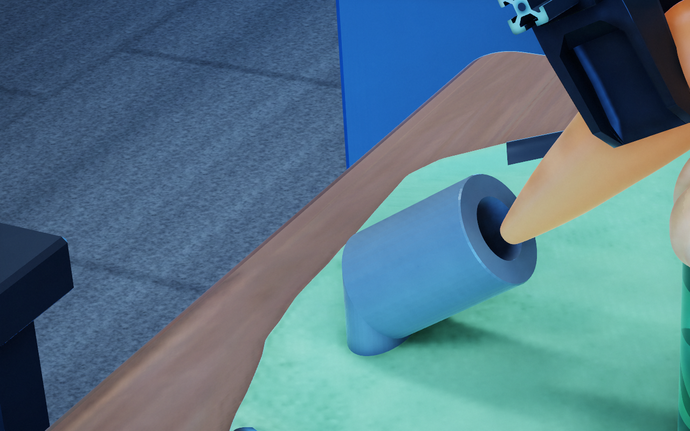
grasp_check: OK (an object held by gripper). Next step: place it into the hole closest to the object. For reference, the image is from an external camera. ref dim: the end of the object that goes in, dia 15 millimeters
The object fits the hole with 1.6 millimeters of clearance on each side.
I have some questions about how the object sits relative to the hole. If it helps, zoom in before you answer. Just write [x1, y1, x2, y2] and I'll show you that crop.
[420, 50, 680, 310]
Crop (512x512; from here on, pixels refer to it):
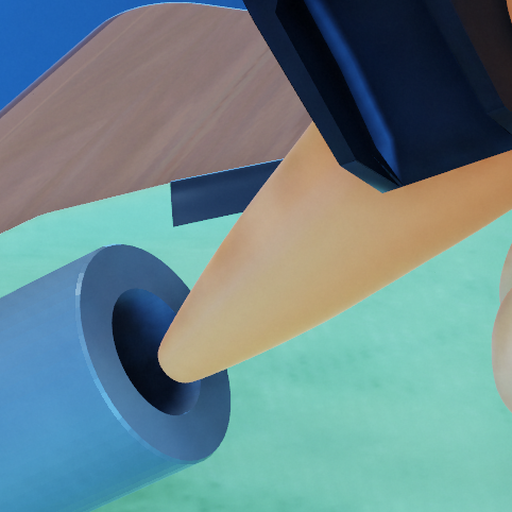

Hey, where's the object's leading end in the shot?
[170, 368]

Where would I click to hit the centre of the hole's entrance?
[156, 351]

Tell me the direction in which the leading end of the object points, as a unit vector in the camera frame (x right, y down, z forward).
[-0.59, 0.55, 0.59]

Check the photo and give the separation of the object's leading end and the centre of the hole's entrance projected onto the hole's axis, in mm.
1.9 mm

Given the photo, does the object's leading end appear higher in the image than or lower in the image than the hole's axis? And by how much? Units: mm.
Lower, 2.8 mm

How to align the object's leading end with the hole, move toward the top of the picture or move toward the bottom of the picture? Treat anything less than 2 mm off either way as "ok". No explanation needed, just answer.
Up

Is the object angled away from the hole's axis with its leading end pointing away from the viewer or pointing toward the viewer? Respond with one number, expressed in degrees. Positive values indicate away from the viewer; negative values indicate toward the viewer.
1

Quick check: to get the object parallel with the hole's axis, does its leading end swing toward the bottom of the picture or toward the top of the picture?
Up

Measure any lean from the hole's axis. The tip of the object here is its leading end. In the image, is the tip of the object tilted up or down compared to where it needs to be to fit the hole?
down

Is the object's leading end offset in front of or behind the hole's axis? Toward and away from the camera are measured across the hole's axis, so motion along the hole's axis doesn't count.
In front

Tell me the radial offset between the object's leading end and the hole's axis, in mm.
3.3 mm
